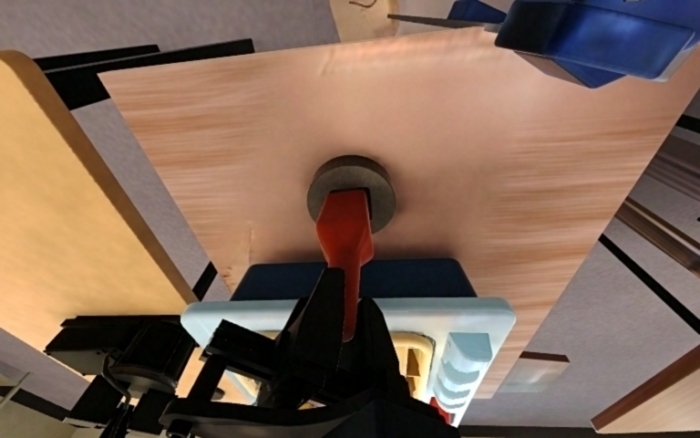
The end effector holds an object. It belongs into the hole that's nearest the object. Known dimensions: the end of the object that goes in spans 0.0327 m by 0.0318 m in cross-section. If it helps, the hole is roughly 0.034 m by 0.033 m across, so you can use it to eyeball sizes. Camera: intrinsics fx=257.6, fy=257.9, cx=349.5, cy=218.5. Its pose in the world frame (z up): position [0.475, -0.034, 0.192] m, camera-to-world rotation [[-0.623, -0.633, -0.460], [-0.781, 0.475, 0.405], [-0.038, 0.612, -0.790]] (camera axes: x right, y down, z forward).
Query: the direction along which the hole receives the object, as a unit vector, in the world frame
[0.00, 0.00, -1.00]
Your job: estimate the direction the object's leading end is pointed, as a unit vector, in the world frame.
[-0.05, 0.04, -1.00]
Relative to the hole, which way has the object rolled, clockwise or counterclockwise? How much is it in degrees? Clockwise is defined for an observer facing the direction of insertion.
counterclockwise, 2°
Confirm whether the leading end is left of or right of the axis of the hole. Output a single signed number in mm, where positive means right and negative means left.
-2.3
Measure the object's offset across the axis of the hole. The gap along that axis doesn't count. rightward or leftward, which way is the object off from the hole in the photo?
leftward
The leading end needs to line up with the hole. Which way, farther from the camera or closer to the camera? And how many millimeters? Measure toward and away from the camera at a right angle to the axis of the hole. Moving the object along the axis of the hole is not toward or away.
farther, 2.9 mm
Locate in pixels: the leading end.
(348, 209)
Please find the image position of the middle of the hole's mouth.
(351, 205)
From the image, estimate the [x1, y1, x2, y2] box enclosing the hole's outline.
[327, 186, 372, 223]
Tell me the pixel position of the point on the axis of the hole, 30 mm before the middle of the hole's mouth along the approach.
(349, 229)
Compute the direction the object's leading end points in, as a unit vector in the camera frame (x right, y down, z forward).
[0.03, -0.56, 0.83]
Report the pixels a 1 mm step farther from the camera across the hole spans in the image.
1.0
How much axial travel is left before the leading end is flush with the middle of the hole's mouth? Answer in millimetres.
8.6 mm
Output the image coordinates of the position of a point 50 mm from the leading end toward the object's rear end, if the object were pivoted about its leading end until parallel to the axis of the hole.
(344, 254)
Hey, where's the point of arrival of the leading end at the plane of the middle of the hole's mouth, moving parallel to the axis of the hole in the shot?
(348, 202)
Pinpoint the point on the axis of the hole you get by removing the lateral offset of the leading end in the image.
(350, 212)
